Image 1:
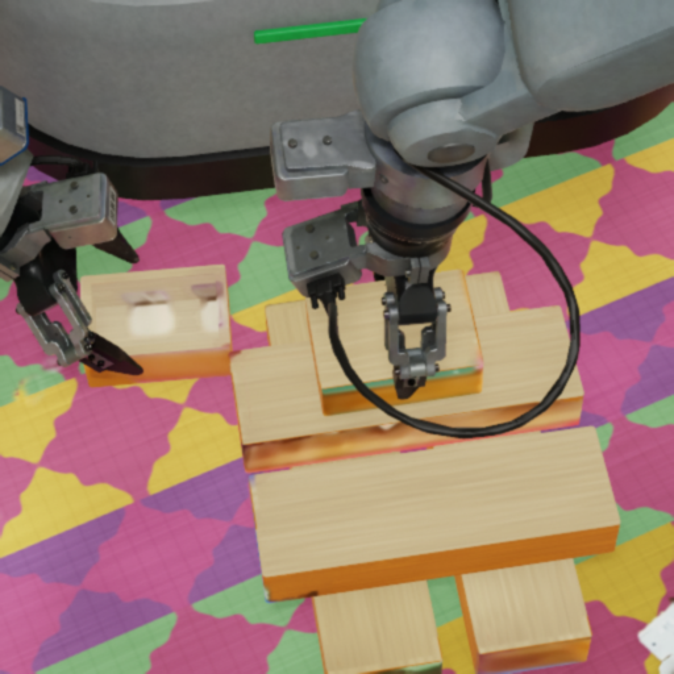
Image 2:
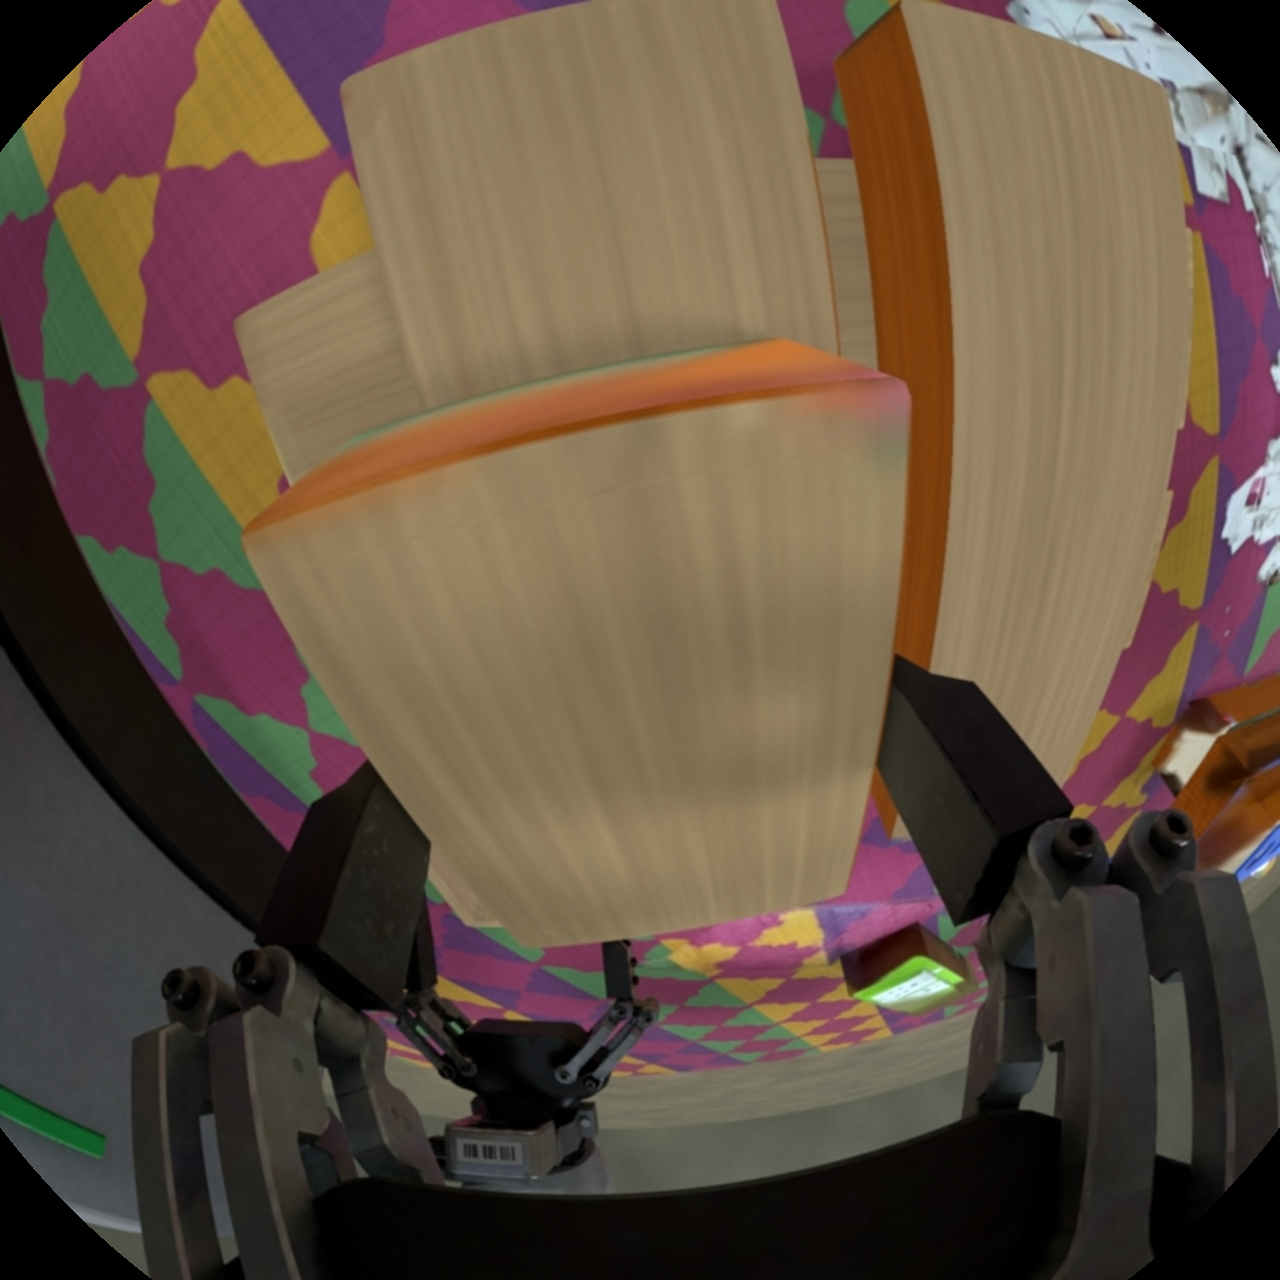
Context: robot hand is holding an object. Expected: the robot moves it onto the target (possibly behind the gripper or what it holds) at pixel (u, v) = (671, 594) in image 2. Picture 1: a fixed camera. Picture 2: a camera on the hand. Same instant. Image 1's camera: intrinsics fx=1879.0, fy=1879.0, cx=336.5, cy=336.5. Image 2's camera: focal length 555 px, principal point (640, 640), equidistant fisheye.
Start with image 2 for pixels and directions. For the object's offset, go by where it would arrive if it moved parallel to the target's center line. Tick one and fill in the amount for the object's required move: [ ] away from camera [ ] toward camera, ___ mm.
Toward camera, 7.0 mm
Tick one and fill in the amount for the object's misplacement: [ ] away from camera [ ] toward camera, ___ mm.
Away from camera, 7.0 mm
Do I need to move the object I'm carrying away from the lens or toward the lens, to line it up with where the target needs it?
I need to move it toward the lens.
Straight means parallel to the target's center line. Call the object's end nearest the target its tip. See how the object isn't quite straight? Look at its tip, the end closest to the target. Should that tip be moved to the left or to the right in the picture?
Right
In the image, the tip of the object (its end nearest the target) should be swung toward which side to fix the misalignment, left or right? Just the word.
right
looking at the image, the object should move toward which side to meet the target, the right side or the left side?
the right side
